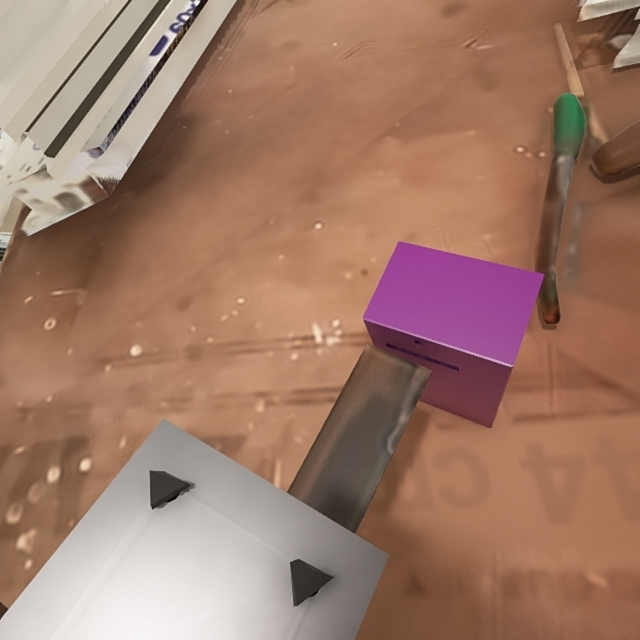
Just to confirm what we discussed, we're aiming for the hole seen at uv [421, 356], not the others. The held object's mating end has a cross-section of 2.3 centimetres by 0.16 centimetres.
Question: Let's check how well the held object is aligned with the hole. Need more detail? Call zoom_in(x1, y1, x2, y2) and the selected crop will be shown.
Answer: zoom_in(290, 260, 590, 560)
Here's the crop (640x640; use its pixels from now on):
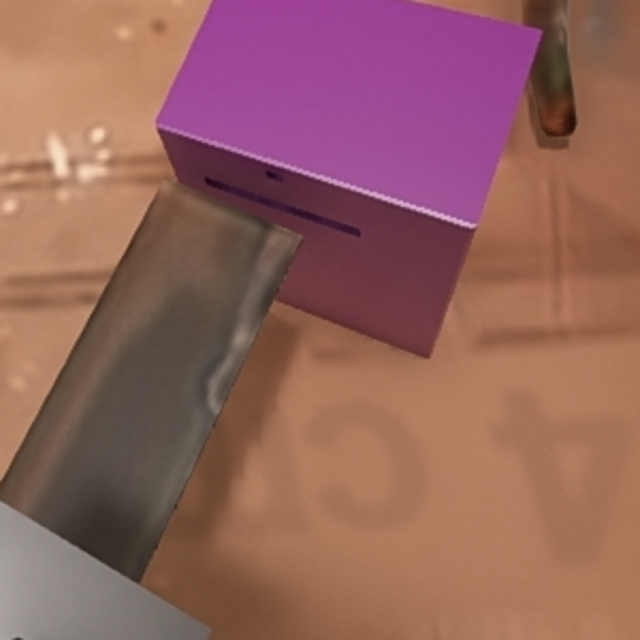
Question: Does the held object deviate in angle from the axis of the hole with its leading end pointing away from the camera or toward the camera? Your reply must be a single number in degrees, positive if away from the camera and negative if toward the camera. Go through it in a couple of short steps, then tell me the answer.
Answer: If it were straight, the held object would be seen about 73° from end-on
It's seen about 72° from end-on
Its back end leans 73 - 72 = 1° toward the camera, so its leading end points away from the camera
Answer: 1
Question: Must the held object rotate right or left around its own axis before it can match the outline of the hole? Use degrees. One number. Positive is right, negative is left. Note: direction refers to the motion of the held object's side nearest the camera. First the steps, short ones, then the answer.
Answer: Across its leading end, its midline runs from (166, 178) to (301, 236)
Matched to the hole, that would run from (167, 180) to (301, 235)
So it's rolled about 4° right
Answer: -4
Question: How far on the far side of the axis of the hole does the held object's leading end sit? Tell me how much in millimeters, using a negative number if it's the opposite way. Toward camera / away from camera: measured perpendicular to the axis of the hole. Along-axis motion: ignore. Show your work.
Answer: Leading end at (232, 206), hole at (279, 206)
Gap along the axis ≈ 3.9 mm
Pushed straight in, it lands at (241, 184)
Its miss has a component of 5.4 px toward the camera
Scale that way ≈ 2.07 px/mm
Offset = 5.4 / 2.07 = 2.6 mm
Answer: -2.6
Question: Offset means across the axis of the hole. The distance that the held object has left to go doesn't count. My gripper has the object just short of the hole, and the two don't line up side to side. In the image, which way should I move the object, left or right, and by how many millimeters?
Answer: Right, 6.6 mm
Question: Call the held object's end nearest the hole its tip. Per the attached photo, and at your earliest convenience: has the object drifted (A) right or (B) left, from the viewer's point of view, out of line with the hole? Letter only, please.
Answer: B
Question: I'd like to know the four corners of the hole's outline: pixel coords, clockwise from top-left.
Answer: (203, 176), (360, 229), (360, 237), (206, 185)
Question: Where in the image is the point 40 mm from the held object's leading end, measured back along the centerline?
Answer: (109, 449)
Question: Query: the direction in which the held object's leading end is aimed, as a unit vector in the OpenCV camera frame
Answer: [0.48, -0.82, 0.30]
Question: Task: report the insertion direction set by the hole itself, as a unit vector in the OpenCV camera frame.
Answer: [0.43, -0.85, 0.30]
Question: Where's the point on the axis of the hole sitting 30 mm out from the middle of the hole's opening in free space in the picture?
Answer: (205, 387)
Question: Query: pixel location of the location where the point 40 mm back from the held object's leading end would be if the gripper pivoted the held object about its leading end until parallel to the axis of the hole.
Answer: (124, 457)
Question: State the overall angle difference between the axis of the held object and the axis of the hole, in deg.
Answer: 3°
